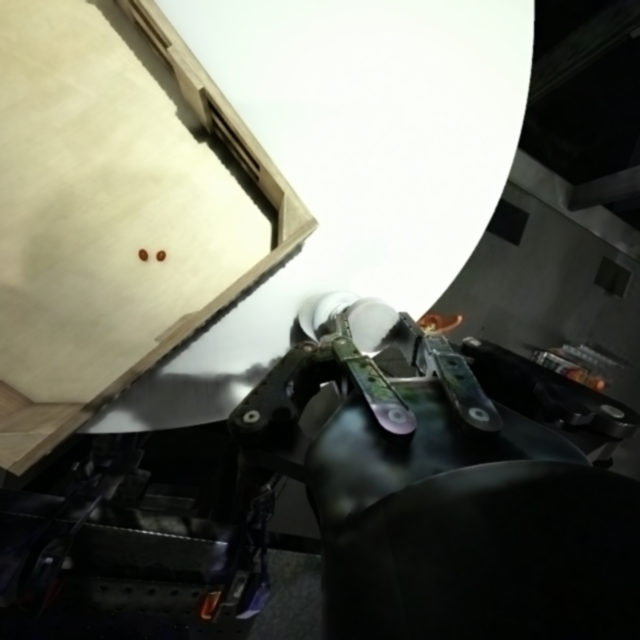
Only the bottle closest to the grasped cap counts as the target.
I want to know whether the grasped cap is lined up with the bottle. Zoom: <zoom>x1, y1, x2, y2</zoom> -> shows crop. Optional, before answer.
<zoom>320, 270, 430, 380</zoom>
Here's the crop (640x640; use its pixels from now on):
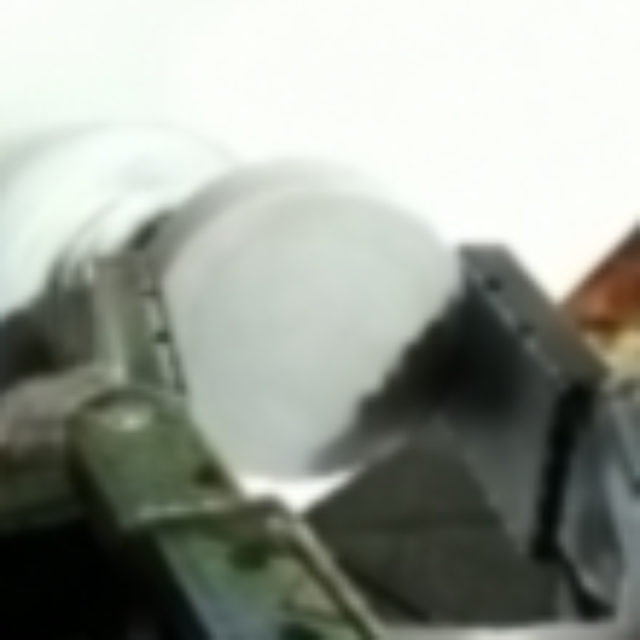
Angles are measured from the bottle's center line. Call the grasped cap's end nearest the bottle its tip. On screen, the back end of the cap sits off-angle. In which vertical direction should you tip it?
Up
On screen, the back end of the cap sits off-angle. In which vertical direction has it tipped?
Down
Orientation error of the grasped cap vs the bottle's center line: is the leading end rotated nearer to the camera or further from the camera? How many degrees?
Further, 9.8°
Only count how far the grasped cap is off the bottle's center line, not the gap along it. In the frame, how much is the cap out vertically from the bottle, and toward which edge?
5.7 mm, toward the top edge
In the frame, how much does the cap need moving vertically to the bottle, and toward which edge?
5.7 mm, toward the bottom edge
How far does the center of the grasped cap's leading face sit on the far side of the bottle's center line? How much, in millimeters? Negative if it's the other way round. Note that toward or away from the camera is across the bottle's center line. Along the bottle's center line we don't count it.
4.7
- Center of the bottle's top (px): [208, 327]
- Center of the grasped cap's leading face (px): [288, 304]
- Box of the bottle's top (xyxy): [87, 199, 322, 453]
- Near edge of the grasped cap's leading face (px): [143, 253]
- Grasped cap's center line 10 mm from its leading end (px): [305, 339]
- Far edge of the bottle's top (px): [319, 358]
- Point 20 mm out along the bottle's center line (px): [279, 350]
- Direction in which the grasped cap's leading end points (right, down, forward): [-0.01, -0.41, 0.91]
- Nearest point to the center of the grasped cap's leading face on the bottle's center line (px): [243, 339]
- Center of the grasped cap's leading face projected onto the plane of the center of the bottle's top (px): [250, 295]
